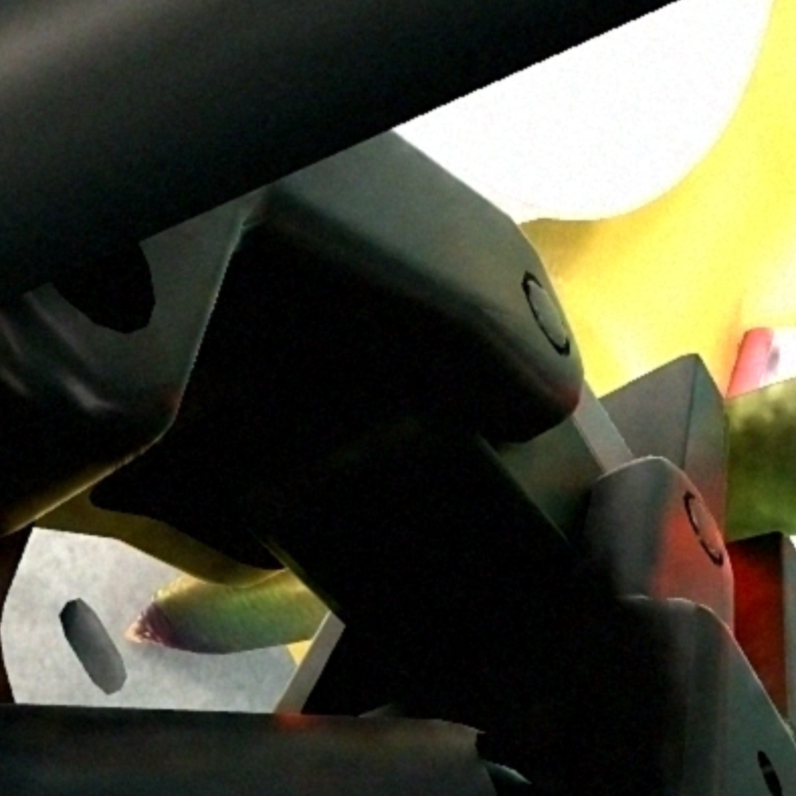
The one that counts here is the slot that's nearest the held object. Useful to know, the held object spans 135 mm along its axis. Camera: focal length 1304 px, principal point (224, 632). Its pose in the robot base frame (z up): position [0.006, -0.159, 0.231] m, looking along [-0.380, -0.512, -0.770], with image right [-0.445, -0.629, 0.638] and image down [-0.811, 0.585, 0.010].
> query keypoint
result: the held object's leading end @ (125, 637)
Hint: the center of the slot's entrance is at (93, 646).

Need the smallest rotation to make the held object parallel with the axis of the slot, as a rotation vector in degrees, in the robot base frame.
[-2, -9, 0]

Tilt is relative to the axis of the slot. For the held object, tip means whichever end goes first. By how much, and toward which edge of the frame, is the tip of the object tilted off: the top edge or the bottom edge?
8° toward the bottom edge

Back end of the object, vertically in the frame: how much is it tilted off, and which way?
8°, up

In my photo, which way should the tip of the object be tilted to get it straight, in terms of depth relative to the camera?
Toward the camera

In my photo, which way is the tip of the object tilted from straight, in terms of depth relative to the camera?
Away from the camera

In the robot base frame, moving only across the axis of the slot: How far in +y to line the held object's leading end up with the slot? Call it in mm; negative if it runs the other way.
4

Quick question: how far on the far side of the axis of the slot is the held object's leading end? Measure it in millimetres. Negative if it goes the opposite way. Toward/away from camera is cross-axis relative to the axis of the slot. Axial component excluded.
3

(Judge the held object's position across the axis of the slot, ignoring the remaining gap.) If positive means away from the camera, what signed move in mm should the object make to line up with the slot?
-3 mm

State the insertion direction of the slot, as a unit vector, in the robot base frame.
[0.00, 0.00, -1.00]

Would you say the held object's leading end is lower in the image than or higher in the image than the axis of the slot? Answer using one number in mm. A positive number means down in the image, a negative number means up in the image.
-2
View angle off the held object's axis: 33°
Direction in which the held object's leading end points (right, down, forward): [-0.58, 0.14, 0.80]

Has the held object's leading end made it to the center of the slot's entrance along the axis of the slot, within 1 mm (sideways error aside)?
No
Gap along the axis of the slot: 4 mm
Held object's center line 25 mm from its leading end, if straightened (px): (222, 639)
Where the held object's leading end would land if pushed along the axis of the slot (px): (109, 636)
